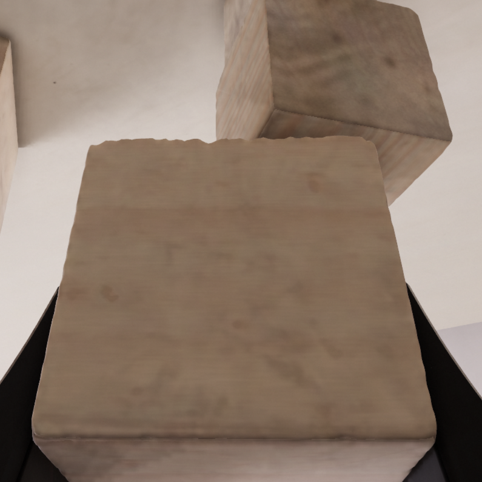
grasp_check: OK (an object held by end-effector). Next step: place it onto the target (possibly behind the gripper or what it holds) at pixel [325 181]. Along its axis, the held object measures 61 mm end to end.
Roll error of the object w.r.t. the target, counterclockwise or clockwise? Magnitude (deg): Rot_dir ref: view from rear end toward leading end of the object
counterclockwise, 18°

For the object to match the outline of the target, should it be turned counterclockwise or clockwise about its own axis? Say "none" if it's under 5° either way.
clockwise

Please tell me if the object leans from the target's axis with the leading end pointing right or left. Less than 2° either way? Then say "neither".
neither

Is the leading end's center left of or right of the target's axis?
left

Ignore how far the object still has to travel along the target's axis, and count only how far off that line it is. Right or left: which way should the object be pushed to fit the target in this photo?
It should be pushed to the right.

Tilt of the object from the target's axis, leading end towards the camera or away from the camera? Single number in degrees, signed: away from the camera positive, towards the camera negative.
+6

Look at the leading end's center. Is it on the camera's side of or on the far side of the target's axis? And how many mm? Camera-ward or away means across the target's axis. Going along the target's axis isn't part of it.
camera's side, 9.8 mm

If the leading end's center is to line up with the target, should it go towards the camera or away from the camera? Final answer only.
away
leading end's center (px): [231, 219]
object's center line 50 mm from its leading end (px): [232, 428]
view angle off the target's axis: 58°
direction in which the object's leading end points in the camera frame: [0.01, -0.76, 0.64]
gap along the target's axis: 15.3 mm
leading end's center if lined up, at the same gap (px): [332, 231]
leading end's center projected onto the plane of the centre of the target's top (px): [230, 169]
